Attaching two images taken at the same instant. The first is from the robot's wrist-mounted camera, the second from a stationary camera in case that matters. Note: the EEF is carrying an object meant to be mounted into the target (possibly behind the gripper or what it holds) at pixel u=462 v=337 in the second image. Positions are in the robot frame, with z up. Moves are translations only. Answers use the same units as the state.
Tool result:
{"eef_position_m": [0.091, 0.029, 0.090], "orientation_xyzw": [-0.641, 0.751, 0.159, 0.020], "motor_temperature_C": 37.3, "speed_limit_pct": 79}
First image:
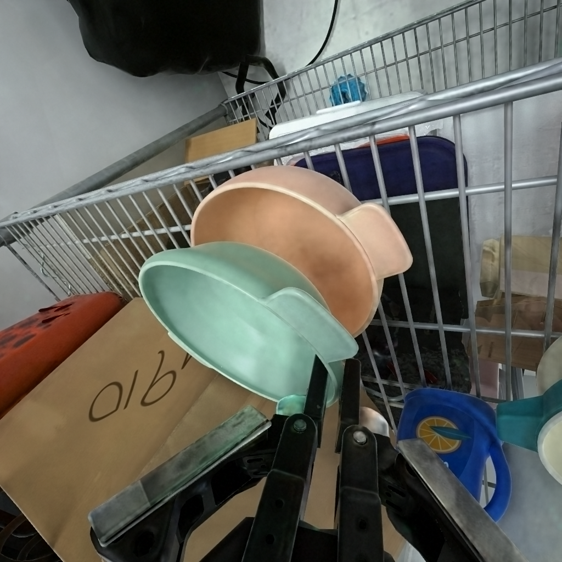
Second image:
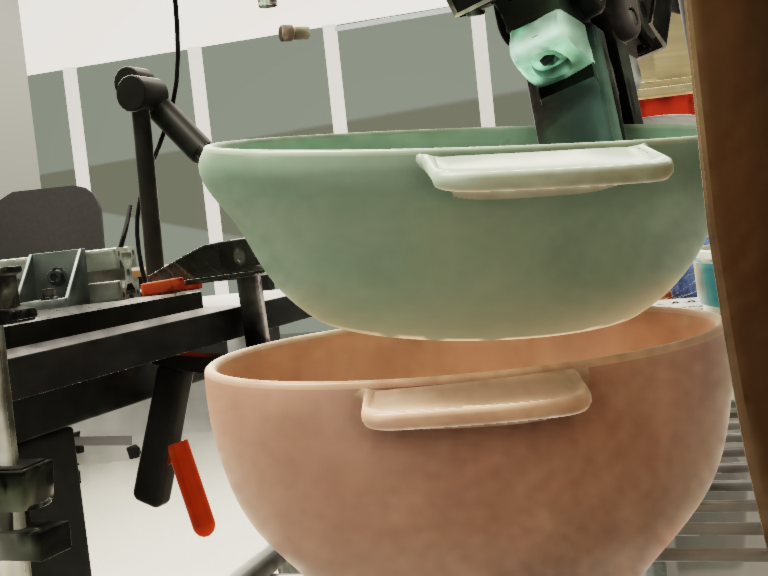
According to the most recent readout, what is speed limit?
79%

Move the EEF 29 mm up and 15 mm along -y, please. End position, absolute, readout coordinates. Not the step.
[0.091, 0.014, 0.119]
